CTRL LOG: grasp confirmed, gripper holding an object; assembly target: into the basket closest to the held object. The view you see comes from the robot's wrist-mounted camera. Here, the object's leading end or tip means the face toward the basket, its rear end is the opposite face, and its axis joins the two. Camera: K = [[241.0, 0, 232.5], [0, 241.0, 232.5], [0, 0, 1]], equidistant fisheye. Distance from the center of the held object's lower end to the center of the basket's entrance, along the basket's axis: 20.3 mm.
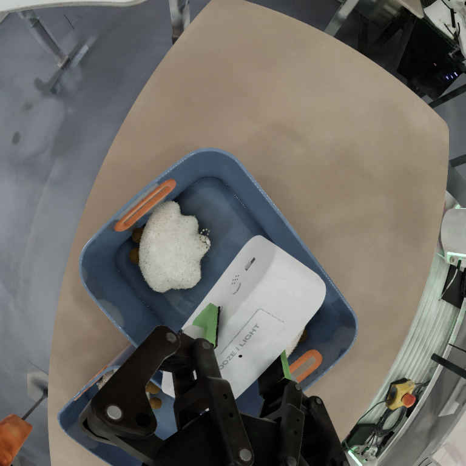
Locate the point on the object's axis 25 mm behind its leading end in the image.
x=232, y=321

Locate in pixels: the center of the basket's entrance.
x=227, y=309

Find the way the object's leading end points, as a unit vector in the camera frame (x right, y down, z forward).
[-0.15, -0.16, 0.98]

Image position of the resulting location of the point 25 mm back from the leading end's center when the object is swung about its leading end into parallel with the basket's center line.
x=230, y=317

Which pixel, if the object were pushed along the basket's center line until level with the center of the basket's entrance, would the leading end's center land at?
x=226, y=301

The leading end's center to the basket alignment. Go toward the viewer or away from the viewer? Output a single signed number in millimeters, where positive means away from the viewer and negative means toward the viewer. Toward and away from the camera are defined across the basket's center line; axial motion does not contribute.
8.3

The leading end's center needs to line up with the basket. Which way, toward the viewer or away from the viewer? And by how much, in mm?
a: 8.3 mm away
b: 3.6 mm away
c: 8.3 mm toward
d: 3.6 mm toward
a

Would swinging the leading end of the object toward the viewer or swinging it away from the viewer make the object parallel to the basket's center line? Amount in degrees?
9 degrees away

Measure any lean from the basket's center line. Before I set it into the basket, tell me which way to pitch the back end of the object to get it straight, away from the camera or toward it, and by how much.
Toward the camera by 9°

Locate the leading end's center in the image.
x=227, y=307
